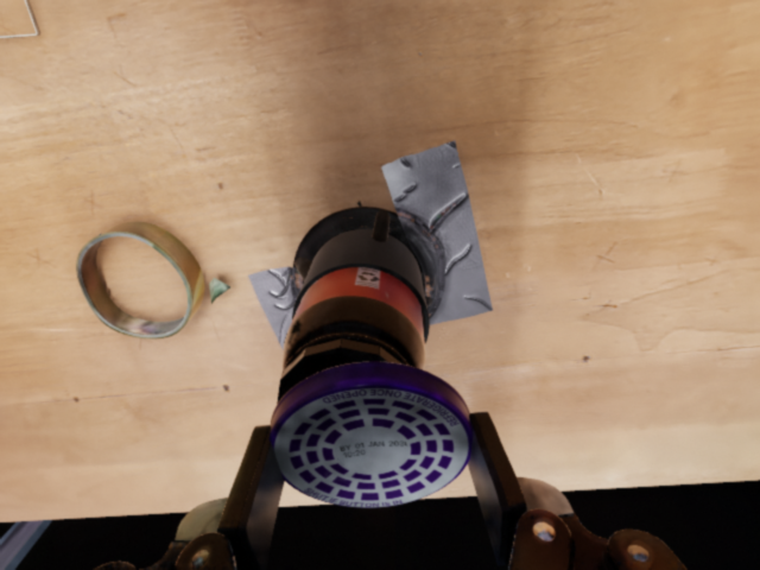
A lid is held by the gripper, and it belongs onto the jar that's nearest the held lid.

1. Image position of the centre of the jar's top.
(346, 407)
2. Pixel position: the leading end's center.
(371, 432)
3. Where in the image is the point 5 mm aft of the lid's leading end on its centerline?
(371, 445)
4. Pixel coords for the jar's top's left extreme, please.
(275, 399)
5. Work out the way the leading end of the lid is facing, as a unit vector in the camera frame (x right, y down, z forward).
[-0.03, -0.56, 0.83]
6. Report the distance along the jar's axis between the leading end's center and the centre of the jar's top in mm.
31 mm
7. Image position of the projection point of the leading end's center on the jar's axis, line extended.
(337, 467)
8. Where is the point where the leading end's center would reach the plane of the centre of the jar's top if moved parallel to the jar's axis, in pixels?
(375, 375)
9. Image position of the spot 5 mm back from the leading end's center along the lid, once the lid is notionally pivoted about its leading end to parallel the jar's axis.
(370, 444)
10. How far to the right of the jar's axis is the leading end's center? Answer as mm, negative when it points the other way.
+10
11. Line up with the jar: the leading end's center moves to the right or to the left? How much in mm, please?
10 mm left
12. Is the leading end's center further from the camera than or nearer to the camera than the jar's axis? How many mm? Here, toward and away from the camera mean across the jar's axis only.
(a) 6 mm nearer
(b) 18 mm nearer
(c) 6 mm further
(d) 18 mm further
b
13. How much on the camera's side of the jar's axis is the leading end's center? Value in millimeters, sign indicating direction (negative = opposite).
+18
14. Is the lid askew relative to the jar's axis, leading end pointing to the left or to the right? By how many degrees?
4.8° left
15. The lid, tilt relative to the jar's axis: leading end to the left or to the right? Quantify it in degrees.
4.8° left
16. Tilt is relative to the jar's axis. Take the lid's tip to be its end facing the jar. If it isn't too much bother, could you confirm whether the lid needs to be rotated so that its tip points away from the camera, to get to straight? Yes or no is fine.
Yes
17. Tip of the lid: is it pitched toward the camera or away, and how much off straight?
Toward, 8.4°
